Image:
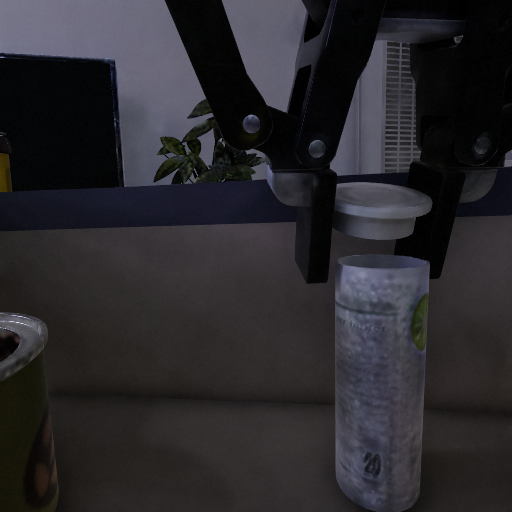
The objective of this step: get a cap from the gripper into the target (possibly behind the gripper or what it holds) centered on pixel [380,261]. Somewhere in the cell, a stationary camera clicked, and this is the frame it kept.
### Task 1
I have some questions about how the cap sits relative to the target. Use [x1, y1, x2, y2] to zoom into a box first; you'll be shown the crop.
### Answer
[270, 120, 450, 300]
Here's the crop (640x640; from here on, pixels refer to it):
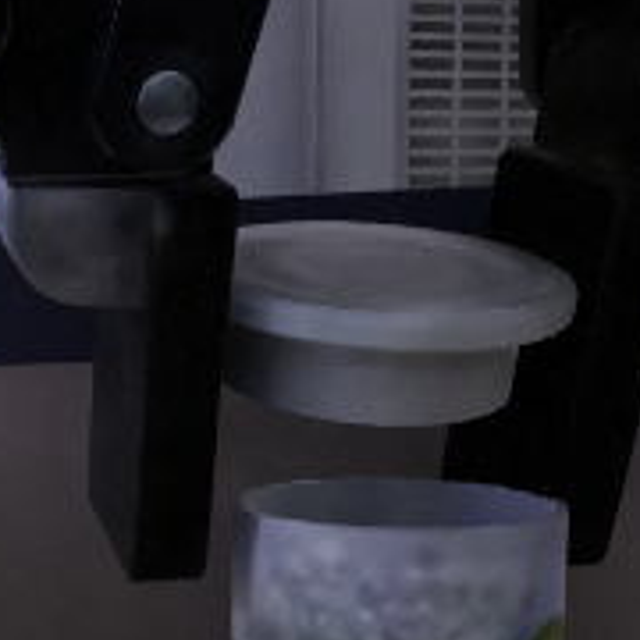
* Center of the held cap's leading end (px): [356, 373]
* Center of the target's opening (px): [393, 501]
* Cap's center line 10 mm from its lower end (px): [371, 271]
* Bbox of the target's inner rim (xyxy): [242, 479, 556, 528]
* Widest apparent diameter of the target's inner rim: 314 px
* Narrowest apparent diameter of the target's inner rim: 48 px
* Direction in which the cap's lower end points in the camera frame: [-0.01, 0.91, 0.41]
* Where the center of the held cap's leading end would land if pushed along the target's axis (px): [355, 495]
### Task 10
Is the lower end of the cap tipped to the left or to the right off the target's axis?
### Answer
Left
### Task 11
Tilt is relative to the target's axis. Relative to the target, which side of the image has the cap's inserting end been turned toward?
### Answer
Left
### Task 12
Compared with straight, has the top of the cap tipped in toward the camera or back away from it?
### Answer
It has tipped 14 degrees in toward the camera.
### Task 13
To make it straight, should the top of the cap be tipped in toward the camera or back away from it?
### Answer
It should be tipped 14 degrees back away from the camera.
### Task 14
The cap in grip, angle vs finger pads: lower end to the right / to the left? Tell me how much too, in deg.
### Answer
0°
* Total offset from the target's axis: 0.5 cm
